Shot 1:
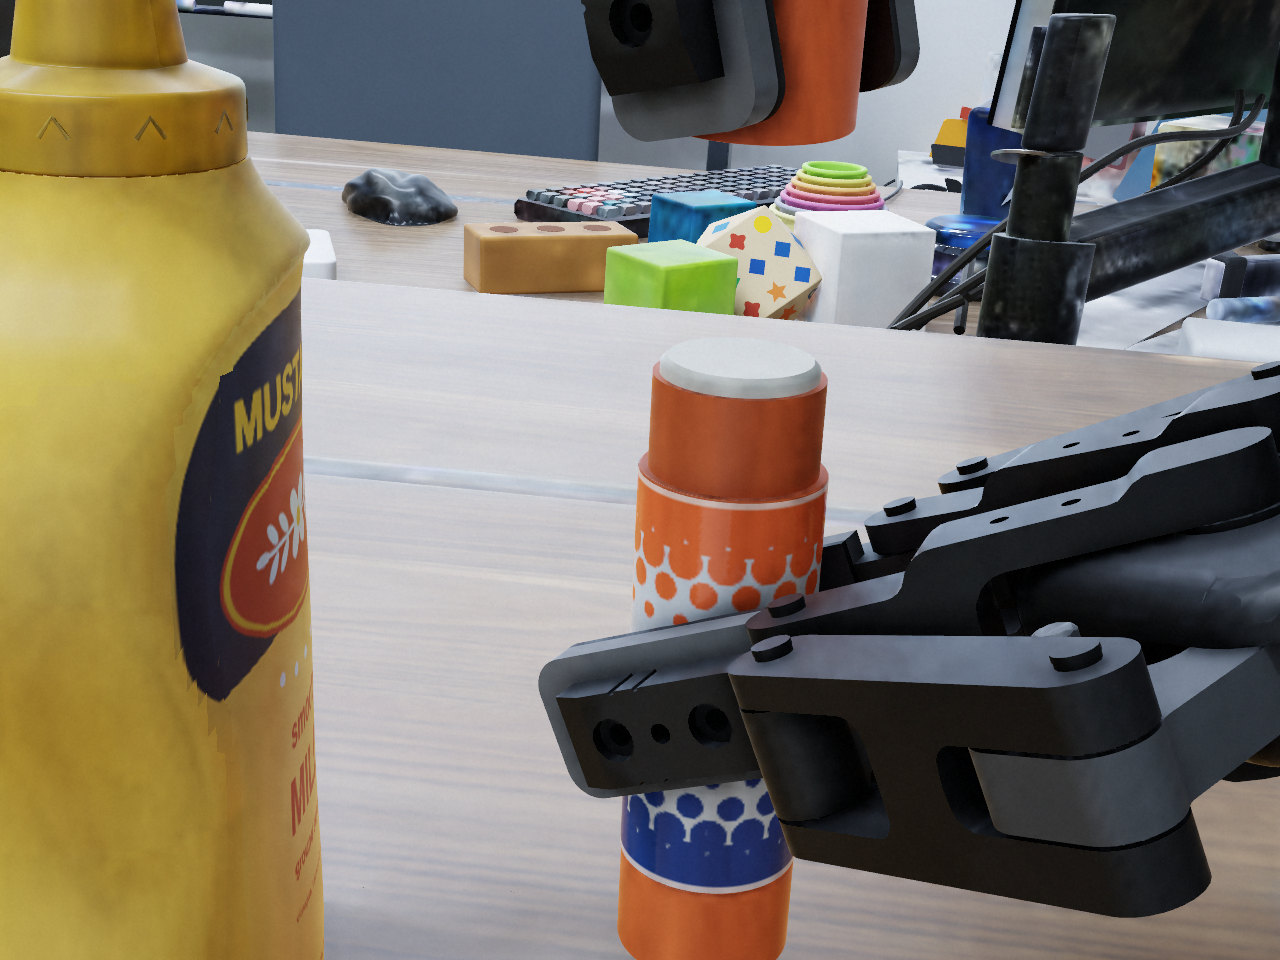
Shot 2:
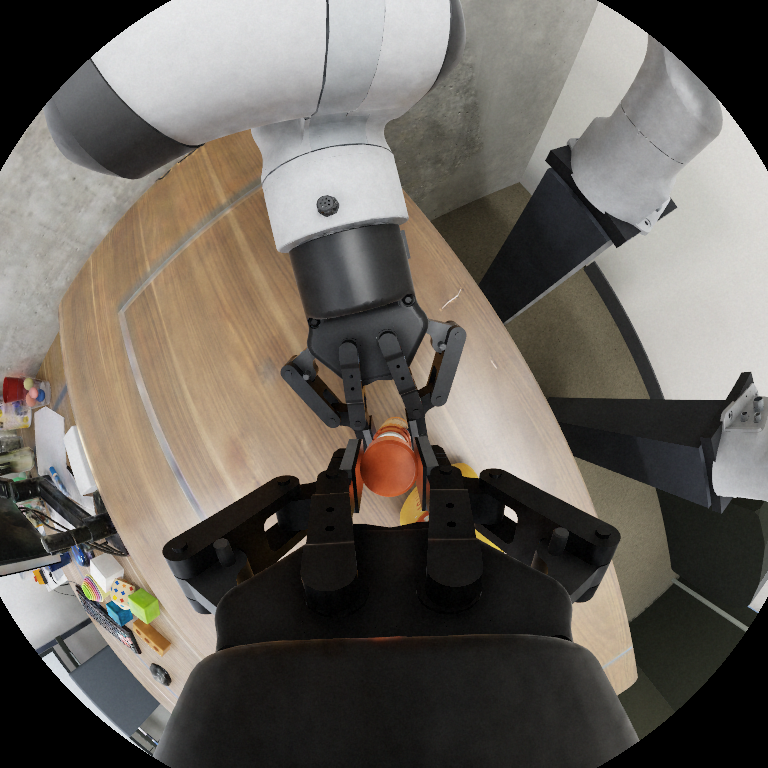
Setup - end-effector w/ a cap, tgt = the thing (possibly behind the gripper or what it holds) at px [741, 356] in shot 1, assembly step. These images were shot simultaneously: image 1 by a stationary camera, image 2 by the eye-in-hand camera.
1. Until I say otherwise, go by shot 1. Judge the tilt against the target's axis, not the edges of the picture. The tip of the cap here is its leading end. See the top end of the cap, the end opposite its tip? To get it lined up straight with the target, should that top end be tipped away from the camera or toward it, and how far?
Away from the camera, 6 degrees.

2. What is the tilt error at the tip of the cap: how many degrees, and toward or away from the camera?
6° away from the camera

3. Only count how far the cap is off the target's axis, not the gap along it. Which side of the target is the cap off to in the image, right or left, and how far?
Left, 1.0 mm

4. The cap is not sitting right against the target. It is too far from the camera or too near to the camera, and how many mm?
Too near to the camera, by 1.2 mm.

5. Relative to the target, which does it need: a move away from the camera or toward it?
away

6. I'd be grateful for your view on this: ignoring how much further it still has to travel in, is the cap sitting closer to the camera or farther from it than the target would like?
closer
